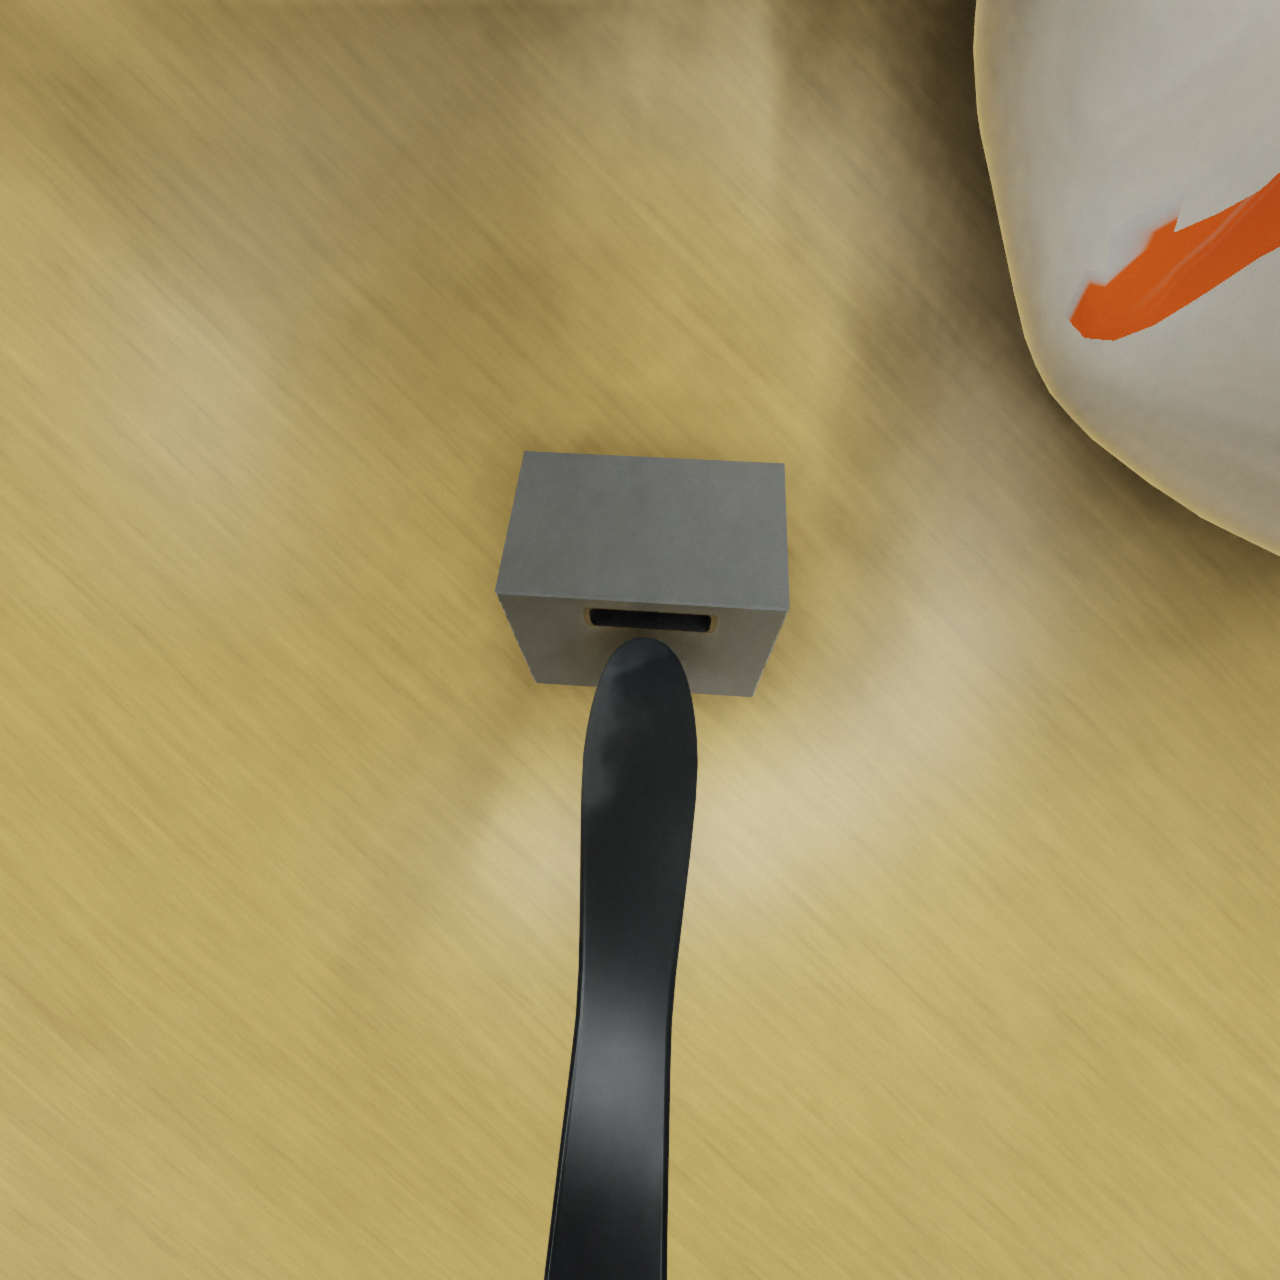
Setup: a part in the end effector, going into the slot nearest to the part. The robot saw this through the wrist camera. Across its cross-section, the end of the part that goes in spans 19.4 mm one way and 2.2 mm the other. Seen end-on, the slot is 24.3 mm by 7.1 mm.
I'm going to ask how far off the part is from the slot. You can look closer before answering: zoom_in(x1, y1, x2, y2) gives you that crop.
zoom_in(380, 510, 940, 1070)
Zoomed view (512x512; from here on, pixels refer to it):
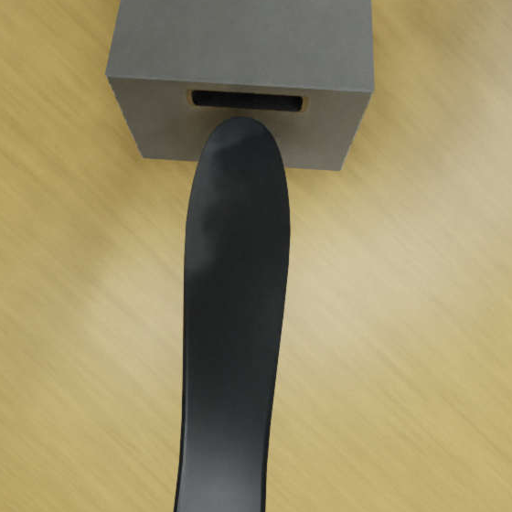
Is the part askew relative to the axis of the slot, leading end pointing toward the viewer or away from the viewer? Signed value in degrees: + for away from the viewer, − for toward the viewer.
+7.0
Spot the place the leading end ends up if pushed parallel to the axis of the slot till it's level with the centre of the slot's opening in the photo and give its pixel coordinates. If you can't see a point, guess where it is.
x=245, y=99
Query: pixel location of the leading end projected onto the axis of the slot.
x=245, y=119
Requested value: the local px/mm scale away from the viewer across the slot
2.1
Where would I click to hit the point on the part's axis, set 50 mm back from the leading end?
x=228, y=369
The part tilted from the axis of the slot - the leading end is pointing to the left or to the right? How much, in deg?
Left, 0.8°
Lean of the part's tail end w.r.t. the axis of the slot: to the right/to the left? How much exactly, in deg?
Right, 0.8°
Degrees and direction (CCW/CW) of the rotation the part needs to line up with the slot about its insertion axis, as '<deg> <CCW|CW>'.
6.6 CCW
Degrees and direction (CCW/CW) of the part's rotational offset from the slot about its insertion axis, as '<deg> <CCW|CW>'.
6.6 CW
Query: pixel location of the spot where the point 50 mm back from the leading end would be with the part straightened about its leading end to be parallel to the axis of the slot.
x=223, y=372
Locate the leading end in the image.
x=244, y=118
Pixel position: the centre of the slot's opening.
x=246, y=101
